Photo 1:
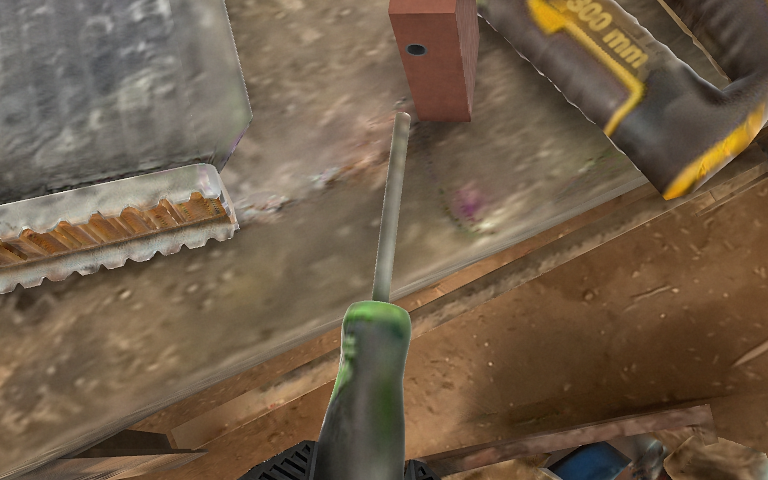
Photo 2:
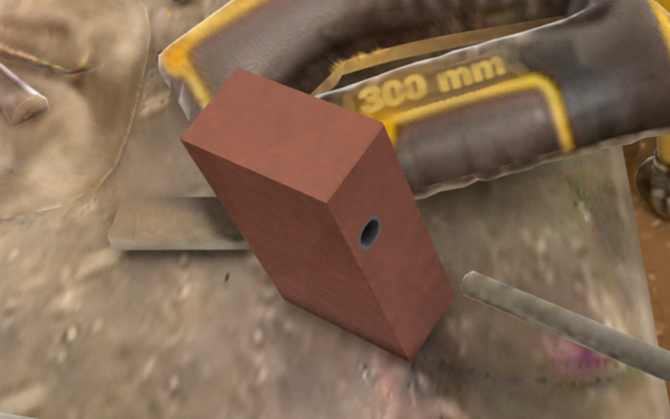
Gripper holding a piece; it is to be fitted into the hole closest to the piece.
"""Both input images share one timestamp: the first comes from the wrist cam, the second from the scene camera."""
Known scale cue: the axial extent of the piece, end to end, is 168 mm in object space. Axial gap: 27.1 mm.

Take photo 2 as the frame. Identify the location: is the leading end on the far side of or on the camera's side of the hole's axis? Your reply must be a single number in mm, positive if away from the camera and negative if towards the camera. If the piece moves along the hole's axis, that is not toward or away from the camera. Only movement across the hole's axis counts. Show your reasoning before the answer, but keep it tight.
Photo 2: leading end at (466, 281), hole at (369, 233)
Photo 1: leading end at (403, 115), hole at (416, 49)
Let g be the gap along the axis, d the offset away from photo 2's camera, and s the offset downward in photo 2
s ≈ 1.2 mm
In photo 2 it looks 23.0 mm out along the axis: 0.87 g + 0.5 d = 23.0
In photo 1 it looks -1.5 mm across the axis (right is positive): 0.58 d - 0.82 s = -1.5
Solving: g = 26.9 mm, d = -0.9 mm
So: -0.9
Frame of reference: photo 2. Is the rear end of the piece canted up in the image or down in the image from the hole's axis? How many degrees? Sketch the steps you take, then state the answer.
Leading end at (466, 281)
30 mm back along its center line: (591, 337)
If it were straight, that would be at (592, 338)
The difference has a component of 0.0 px up in the image
At about 5.03 px/mm, that's 0.0 / 5.03 = 0.0 mm
Its rear end leans asin(0.0 / 30) = 0° that way
So: 0°
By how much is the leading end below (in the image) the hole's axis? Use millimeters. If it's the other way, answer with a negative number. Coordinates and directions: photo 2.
+1.2
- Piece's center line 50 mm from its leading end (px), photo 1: (382, 248)
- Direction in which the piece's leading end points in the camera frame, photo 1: [0.14, -0.94, 0.32]
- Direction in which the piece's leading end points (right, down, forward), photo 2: [-0.77, -0.34, 0.55]
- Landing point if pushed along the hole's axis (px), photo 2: (365, 236)
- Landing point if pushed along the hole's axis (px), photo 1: (412, 49)
